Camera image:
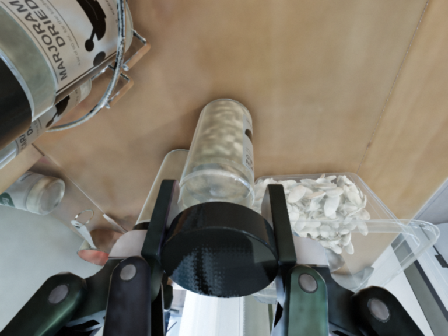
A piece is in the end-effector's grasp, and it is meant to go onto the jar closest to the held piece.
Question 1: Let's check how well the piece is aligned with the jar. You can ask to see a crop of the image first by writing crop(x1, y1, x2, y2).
crop(110, 130, 290, 310)
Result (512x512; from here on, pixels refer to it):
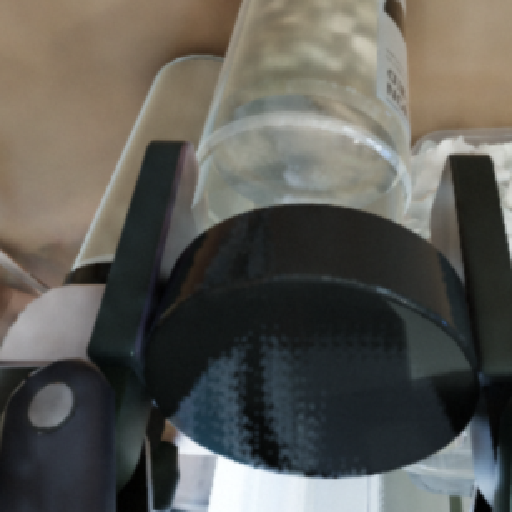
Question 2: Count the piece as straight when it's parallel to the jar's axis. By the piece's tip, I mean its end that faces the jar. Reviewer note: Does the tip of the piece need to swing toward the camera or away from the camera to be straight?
The tip needs to swing 13° toward the camera.
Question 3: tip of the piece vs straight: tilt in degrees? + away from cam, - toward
+13°
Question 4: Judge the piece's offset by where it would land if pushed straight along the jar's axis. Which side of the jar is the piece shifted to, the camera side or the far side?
The camera side, 8 mm.
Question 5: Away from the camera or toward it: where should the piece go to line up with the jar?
Away from it
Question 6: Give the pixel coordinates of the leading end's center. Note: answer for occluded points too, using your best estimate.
(316, 315)
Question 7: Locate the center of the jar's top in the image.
(293, 249)
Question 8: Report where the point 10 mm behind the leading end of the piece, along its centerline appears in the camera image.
(310, 377)
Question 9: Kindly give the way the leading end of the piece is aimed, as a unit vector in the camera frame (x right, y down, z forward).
[0.06, -0.53, 0.84]
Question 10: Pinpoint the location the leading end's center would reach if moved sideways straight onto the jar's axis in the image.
(280, 335)
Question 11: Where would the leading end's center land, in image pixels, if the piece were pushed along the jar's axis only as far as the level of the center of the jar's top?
(325, 226)
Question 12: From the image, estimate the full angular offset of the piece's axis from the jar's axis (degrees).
13°
